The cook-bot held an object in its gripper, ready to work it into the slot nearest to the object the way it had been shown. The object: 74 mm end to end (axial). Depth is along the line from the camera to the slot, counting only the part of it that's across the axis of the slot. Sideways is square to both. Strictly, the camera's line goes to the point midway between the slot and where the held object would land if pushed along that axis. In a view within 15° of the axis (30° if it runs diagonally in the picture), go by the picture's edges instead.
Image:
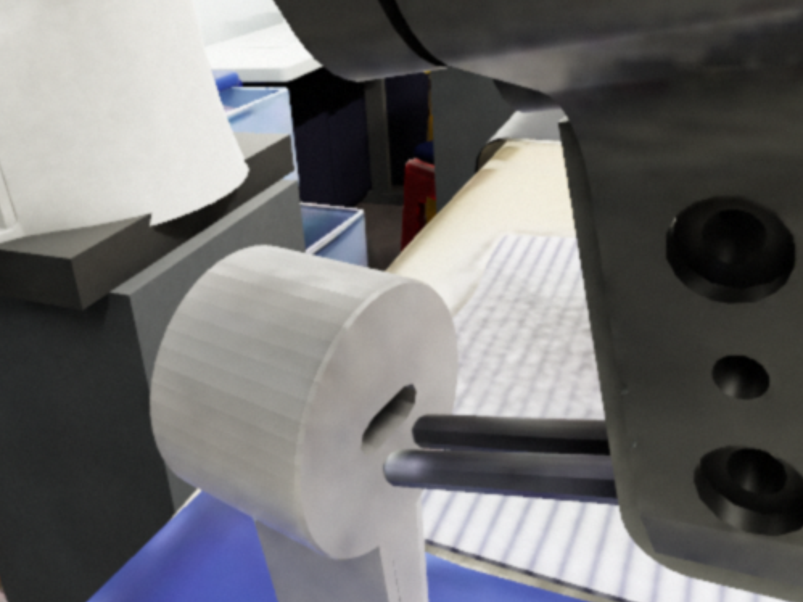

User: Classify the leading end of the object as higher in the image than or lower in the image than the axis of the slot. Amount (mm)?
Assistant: lower, 2.9 mm
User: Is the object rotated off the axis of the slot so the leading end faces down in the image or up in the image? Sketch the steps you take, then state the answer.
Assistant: Leading end at (401, 447)
20 mm back along its center line: (551, 458)
If it were straight, that would be at (558, 509)
The difference has a component of 45.2 px up in the image
At about 9.61 px/mm, that's 45.2 / 9.61 = 4.7 mm
Its back end leans asin(4.7 / 20) = 14° that way, so its leading end points down in the image
Answer: down
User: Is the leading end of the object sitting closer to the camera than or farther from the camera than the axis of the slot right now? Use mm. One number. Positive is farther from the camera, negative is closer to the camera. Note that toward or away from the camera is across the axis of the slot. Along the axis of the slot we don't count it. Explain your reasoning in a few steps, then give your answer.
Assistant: Leading end at (401, 447), slot at (389, 418)
Gap along the axis ≈ 4.7 mm
Pushed straight in, it lands at (371, 435)
Its miss has a component of 12.3 px closer to the camera
Scale that way ≈ 3.81 px/mm
Offset = 12.3 / 3.81 = 3.2 mm
Answer: -3.2
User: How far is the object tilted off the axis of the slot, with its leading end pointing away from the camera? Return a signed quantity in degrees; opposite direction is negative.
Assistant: 12
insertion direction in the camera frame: [-0.78, -0.15, 0.60]
